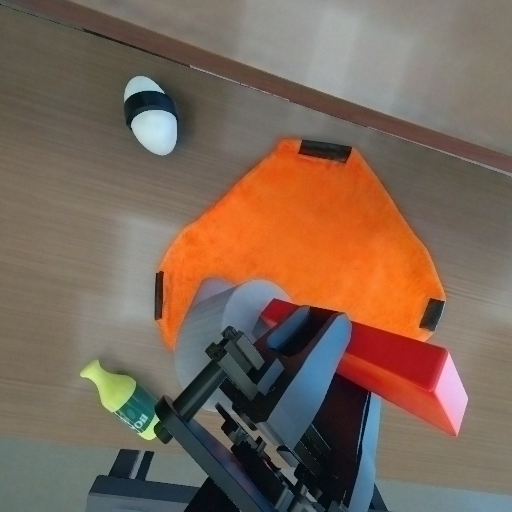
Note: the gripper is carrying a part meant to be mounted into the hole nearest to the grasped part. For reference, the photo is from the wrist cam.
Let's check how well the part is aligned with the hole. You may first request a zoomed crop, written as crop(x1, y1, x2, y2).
crop(160, 200, 470, 510)
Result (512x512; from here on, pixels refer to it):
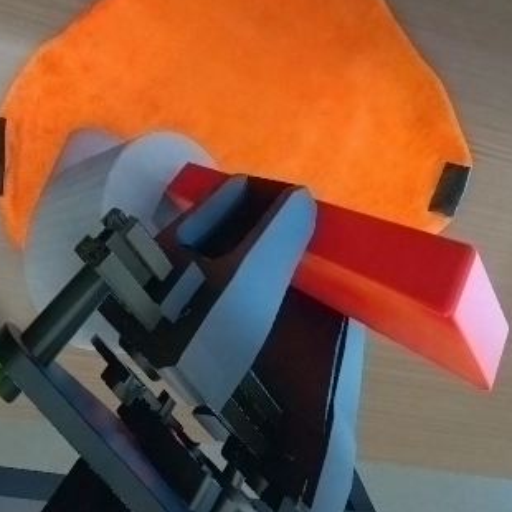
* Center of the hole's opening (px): (185, 230)
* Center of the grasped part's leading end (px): (195, 199)
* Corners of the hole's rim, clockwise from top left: (168, 182), (216, 238), (203, 280), (150, 220)
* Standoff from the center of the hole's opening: 9.0 mm
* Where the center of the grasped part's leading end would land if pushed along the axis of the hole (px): (178, 203)
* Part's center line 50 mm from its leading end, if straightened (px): (323, 168)
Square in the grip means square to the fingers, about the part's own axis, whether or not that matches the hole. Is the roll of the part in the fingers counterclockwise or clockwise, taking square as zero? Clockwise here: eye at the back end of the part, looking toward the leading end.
Counterclockwise
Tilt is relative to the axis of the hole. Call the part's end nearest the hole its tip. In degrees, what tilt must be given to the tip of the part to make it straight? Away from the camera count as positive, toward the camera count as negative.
-16°
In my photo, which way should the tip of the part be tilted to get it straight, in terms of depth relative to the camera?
Toward the camera
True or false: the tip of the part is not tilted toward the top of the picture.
False
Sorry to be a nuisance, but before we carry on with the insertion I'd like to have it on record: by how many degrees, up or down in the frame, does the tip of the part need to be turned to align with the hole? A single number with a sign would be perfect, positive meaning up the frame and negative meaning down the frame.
-23°
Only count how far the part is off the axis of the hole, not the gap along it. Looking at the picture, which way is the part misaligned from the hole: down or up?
Up
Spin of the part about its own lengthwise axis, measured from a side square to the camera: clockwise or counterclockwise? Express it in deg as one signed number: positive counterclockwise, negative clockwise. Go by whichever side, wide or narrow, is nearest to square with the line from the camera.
-22
